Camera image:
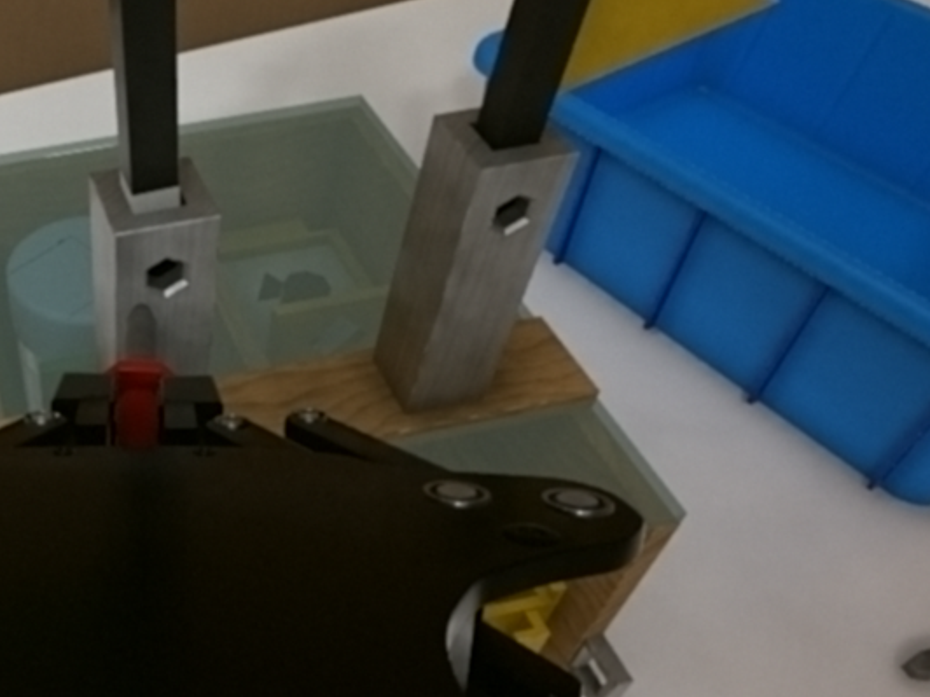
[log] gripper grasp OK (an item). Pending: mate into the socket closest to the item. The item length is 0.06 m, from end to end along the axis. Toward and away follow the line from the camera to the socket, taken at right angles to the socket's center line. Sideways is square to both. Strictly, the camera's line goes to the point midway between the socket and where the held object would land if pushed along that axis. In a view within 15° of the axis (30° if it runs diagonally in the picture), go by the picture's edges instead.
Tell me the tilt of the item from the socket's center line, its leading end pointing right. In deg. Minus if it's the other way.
12
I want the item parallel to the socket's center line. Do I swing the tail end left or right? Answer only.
right
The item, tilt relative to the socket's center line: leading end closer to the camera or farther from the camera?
farther
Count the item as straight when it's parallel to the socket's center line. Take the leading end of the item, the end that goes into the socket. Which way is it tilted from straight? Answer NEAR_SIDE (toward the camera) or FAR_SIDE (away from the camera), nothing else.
FAR_SIDE
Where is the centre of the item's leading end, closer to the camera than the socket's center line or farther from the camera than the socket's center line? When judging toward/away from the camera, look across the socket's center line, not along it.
farther
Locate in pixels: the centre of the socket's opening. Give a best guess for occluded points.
x=166, y=277
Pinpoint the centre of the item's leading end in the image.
x=141, y=309
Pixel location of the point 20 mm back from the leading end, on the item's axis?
x=139, y=373
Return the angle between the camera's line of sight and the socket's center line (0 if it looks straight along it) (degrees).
43
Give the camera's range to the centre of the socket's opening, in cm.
19.3 cm
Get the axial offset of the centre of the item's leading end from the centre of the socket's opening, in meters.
0.0038
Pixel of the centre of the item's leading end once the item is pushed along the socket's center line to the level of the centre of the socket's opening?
x=136, y=296
